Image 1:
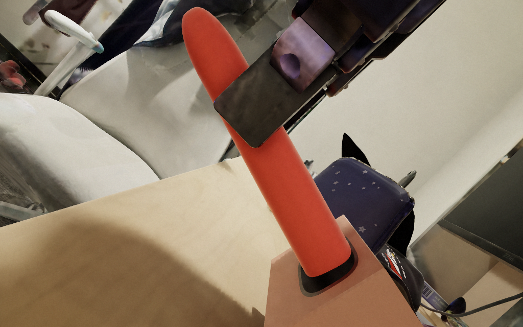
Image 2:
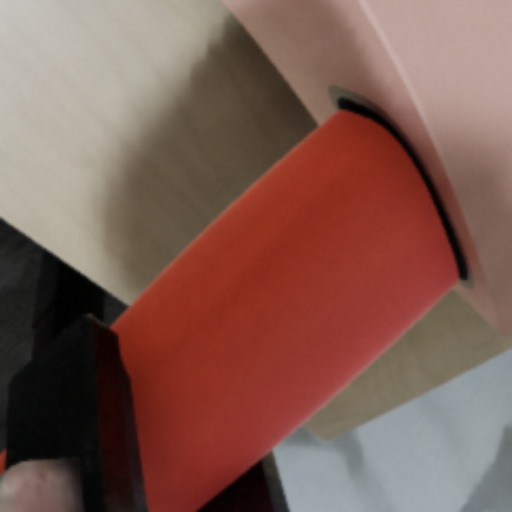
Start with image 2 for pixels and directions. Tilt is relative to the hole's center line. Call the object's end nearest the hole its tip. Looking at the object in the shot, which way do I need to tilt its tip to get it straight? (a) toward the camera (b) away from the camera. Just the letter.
a

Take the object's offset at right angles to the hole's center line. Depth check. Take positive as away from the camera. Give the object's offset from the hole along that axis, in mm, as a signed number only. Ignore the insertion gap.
-2.2

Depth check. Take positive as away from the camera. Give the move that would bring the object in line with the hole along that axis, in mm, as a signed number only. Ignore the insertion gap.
+2.2

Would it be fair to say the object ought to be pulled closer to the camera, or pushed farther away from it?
pushed

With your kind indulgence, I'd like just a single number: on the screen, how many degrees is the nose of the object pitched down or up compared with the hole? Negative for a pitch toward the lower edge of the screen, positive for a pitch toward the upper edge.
+2°

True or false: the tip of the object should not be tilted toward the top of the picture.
True
